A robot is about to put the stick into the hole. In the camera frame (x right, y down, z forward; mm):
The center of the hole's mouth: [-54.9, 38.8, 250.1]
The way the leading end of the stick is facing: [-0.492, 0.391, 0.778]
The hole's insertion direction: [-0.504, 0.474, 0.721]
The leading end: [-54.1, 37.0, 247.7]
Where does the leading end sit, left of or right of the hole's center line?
Left
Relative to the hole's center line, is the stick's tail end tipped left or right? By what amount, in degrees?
1° left
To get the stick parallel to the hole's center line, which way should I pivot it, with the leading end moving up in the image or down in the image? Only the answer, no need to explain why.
Down
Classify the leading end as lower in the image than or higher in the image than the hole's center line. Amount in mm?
0 mm
